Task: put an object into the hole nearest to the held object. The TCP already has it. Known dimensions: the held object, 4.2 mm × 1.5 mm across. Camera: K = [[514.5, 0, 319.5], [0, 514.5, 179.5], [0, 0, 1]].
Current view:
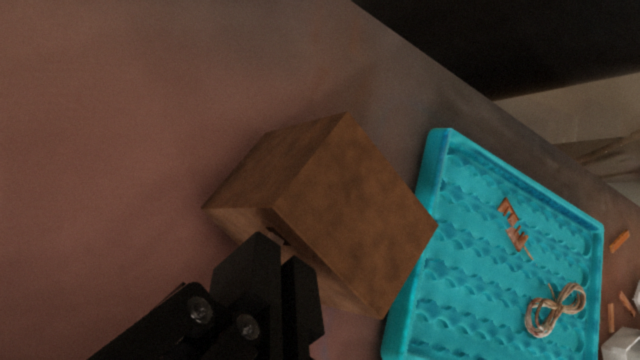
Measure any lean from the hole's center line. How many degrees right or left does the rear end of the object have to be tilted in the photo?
8° left.

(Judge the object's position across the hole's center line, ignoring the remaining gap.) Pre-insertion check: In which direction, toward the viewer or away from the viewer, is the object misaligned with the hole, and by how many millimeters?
Toward the viewer, 3 mm
